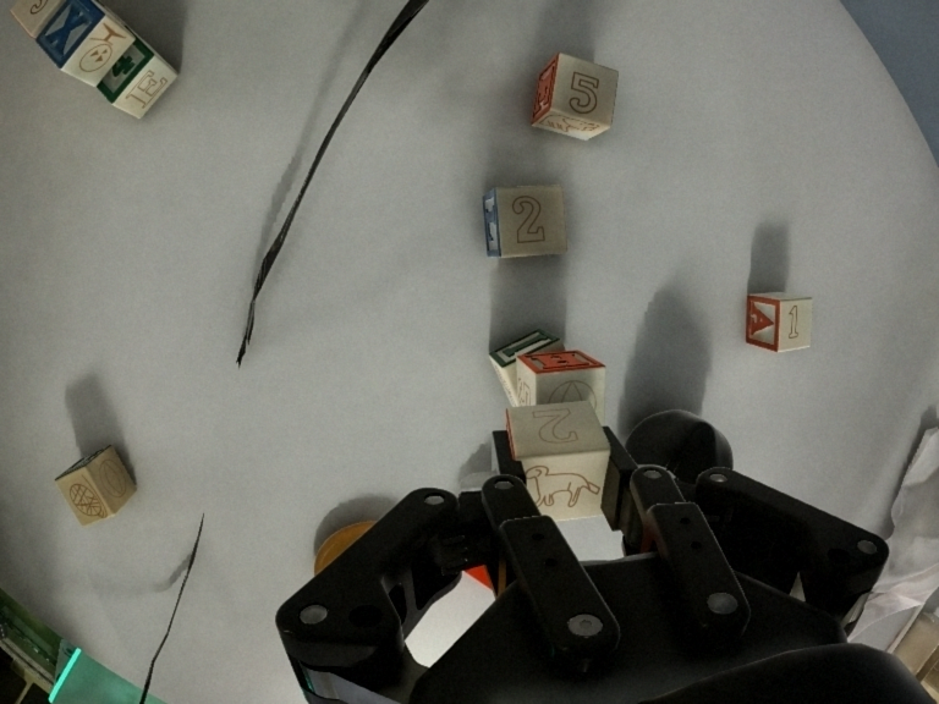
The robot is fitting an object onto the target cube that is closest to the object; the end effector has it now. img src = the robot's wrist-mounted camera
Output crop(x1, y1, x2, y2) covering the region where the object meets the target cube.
crop(400, 280, 640, 520)
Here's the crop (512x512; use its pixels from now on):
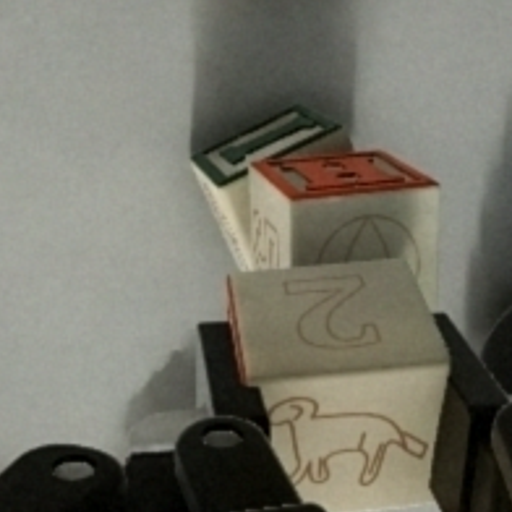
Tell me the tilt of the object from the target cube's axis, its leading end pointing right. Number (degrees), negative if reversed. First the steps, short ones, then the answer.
Leading end at (316, 335)
30 mm back along its center line: (347, 445)
If it were straight, that would be at (377, 409)
The difference has a component of 25.1 px left
At about 6.3 px/mm, that's 25.1 / 6.3 = 4.0 mm
Its back end leans asin(4.0 / 30) = 8° that way, so its leading end points right
=> 8
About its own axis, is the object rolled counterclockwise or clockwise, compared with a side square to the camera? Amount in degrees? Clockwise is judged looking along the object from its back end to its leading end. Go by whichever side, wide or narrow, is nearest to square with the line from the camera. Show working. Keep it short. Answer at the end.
Across its leading end, its midline runs from (227, 343) to (402, 327)
Square to the camera, that would run from (230, 360) to (401, 309)
So it's rolled about 14° clockwise
=> 14 deg clockwise
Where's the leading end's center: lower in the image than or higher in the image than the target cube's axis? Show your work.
Leading end at (316, 335), target cube at (368, 271)
Gap along the axis ≈ 8.9 mm
Pushed straight on, it lands at (301, 317)
Its miss has a component of 41.6 px down in the image
Scale that way ≈ 5.17 px/mm
Offset = 41.6 / 5.17 = 8.0 mm
=> lower
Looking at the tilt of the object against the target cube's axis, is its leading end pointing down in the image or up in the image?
up
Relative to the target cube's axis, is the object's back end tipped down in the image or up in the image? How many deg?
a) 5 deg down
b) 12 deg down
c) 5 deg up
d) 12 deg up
b
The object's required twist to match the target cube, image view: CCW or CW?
CW
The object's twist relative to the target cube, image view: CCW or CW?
CCW
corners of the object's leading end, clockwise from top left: (224, 269), (406, 254), (397, 394), (229, 409)
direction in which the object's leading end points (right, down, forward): [-0.02, -0.40, 0.91]
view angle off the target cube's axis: 28 deg
